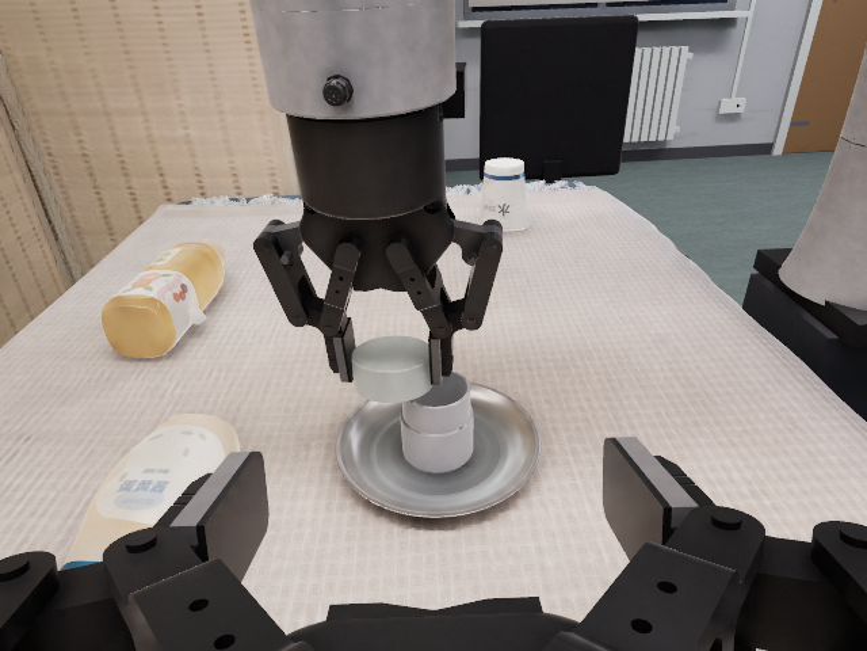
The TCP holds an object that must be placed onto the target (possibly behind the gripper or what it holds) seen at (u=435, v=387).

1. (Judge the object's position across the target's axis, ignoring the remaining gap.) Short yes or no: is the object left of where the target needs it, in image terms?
Yes
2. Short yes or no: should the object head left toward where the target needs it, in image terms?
No
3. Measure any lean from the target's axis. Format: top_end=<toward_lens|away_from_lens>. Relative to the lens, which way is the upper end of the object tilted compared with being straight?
top_end=away_from_lens
